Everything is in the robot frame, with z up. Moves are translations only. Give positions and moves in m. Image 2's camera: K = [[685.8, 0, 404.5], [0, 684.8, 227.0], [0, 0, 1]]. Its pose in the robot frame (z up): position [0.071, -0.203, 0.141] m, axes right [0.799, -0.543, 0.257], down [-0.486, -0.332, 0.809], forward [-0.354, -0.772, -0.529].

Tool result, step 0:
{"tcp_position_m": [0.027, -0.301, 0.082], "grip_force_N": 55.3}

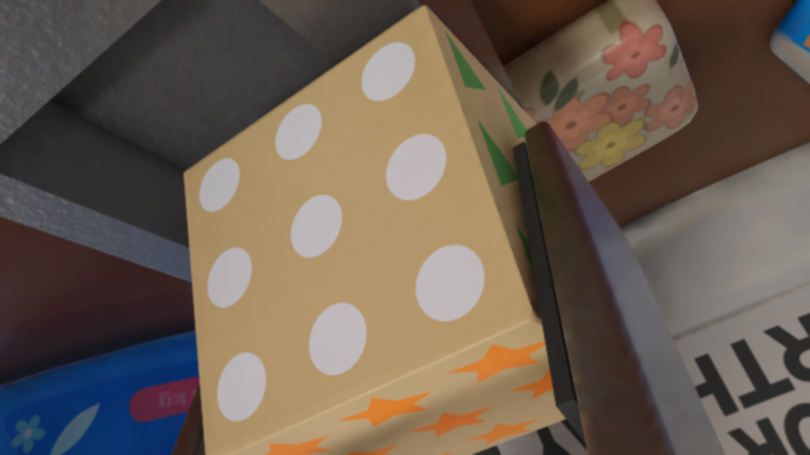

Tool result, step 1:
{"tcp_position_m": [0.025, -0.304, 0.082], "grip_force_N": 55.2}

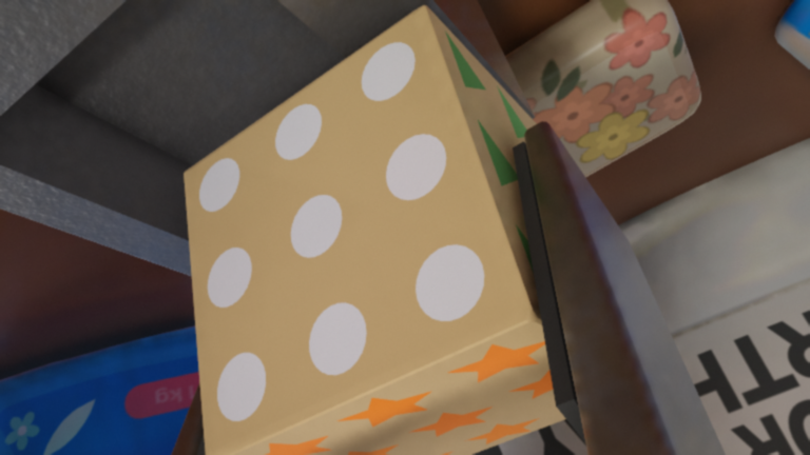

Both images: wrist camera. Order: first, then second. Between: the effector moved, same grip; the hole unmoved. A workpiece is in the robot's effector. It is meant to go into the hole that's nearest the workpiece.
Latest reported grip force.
55.2 N
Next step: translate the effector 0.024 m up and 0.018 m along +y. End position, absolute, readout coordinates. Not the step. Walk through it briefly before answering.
Now at [0.025, -0.304, 0.082]
Move by [0.000, 0.018, 0.024]
x: 0.025 + 0.000 = 0.025
y: -0.304 + 0.018 = -0.286
z: 0.082 + 0.024 = 0.106
So: [0.025, -0.286, 0.106]
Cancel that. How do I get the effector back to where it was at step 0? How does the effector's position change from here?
[0.002, 0.003, 0.000]
